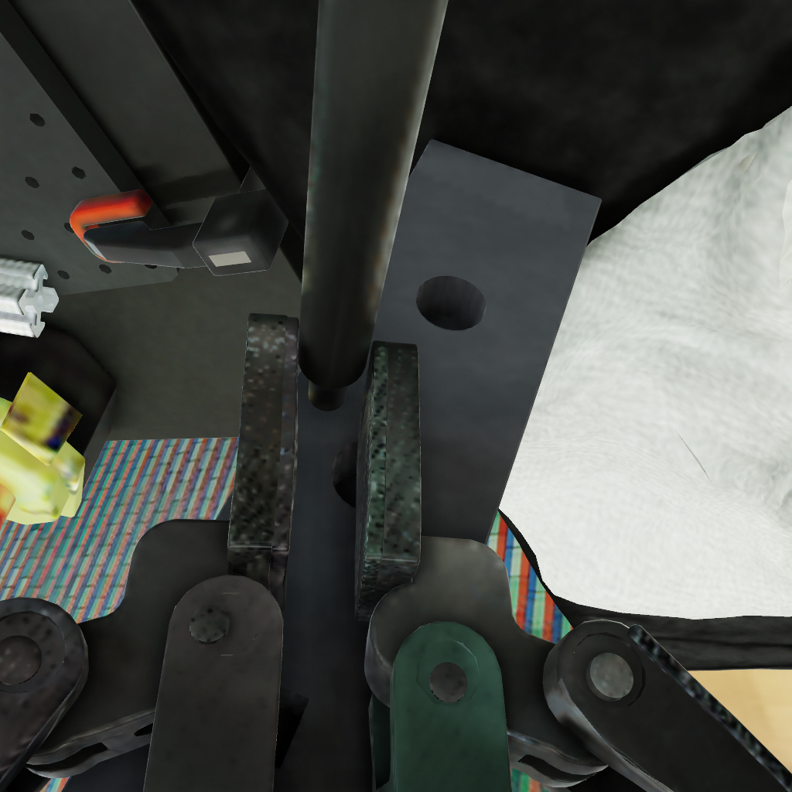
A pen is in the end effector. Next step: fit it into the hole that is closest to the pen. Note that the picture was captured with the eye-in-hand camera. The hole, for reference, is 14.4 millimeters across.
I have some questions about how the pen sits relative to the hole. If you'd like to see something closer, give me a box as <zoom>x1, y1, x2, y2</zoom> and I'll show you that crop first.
<zoom>110, 160, 570, 620</zoom>
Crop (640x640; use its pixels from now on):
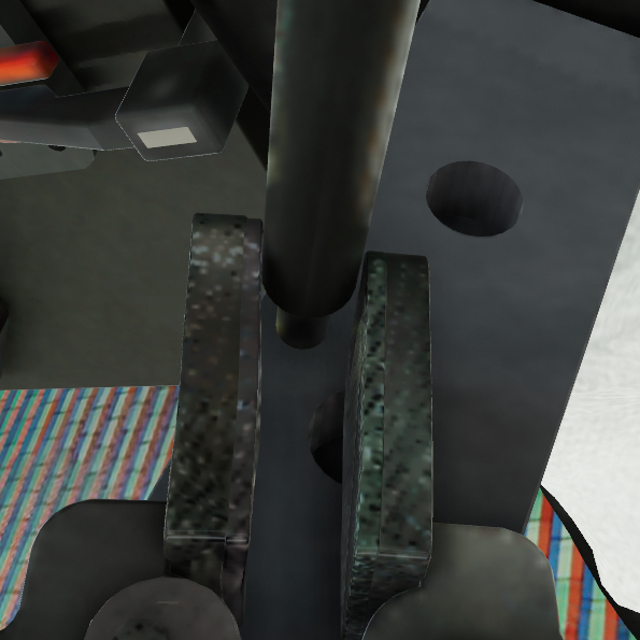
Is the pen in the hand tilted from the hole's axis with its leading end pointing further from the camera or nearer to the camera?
further
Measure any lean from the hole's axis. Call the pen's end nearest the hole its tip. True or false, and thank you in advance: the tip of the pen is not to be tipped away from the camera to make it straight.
True
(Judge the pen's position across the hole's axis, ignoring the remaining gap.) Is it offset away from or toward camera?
Away
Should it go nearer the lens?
Yes
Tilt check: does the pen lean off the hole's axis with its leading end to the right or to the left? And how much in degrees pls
1° left
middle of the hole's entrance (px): [366, 437]
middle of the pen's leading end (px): [302, 325]
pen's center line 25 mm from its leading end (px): [318, 215]
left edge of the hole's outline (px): [308, 428]
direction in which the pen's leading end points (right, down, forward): [-0.14, 0.42, 0.90]
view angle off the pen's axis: 25°
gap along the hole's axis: 14.1 mm
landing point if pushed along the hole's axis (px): [295, 388]
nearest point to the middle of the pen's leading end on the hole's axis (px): [379, 378]
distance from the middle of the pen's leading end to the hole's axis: 11.1 mm
